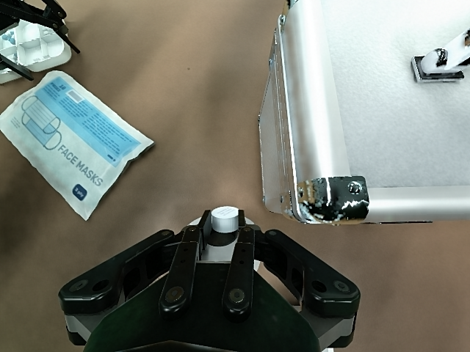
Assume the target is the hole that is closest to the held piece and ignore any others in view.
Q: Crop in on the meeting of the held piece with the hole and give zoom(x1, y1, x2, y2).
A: zoom(180, 180, 280, 280)
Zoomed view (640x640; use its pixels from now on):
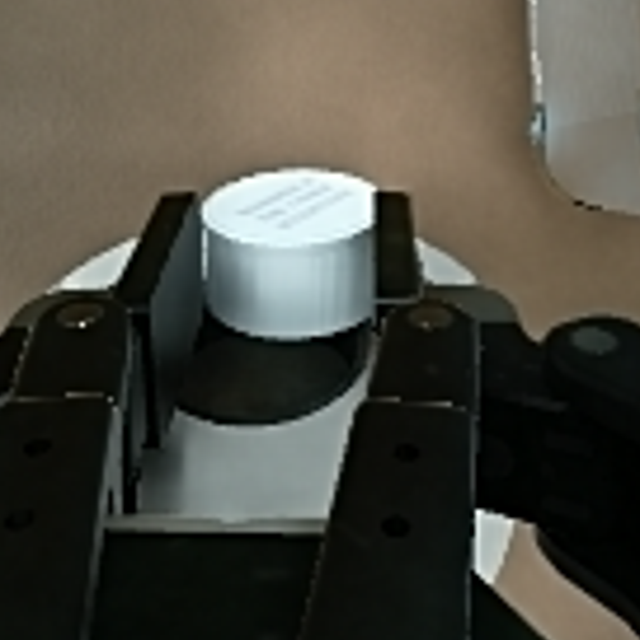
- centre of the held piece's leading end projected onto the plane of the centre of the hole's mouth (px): (298, 335)
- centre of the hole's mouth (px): (259, 346)
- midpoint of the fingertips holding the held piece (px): (296, 248)

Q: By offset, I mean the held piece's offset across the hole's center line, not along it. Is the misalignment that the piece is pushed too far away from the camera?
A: Yes

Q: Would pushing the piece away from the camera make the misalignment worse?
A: Yes
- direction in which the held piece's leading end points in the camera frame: [0.02, 0.99, 0.17]
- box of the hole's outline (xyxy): [159, 287, 357, 417]

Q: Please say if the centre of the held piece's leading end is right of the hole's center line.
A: yes

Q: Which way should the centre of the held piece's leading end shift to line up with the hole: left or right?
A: left
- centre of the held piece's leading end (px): (297, 290)
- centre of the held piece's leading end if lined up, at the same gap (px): (257, 300)

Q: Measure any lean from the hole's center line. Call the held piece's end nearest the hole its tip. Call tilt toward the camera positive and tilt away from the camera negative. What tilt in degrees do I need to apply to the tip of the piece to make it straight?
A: -8°

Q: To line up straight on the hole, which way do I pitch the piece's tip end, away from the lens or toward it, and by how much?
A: Away from the lens, 8°
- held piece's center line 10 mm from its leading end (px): (295, 234)
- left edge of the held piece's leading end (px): (207, 296)
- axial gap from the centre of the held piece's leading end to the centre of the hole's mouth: 9.0 mm
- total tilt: 8°
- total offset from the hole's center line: 6.9 mm
